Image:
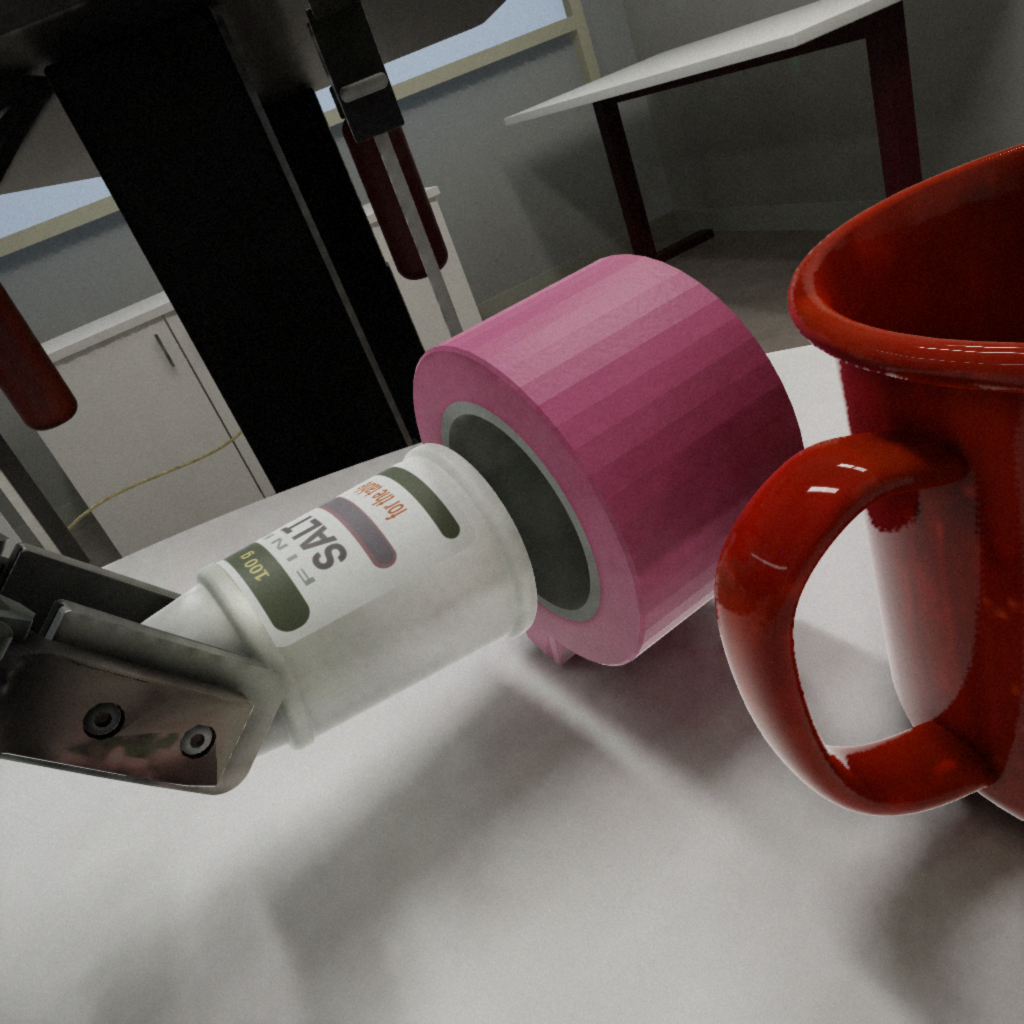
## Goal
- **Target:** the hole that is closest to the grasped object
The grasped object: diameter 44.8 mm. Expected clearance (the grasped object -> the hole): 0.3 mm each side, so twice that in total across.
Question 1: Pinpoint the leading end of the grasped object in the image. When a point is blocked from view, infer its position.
(474, 537)
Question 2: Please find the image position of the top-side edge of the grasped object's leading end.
(421, 446)
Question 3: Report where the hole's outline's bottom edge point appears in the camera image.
(576, 609)
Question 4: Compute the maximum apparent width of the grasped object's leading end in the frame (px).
213
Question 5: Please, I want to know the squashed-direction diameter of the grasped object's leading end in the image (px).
79
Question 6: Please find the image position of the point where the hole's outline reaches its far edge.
(485, 534)
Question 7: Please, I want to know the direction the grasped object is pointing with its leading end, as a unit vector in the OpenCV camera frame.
[0.79, -0.45, 0.42]
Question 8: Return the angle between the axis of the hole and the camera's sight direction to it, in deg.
69
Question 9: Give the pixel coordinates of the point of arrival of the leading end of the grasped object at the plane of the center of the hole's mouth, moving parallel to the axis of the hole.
(498, 522)
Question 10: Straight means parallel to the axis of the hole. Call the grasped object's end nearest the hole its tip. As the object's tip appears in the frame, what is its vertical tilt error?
Tip tilted down
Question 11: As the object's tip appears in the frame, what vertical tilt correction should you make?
Tip tilted up
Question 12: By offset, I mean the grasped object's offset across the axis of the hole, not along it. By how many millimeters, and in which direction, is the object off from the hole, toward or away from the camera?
10.8 mm away from the camera
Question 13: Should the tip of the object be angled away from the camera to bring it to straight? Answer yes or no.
no
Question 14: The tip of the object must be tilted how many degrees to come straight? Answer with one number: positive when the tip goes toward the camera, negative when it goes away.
+4°
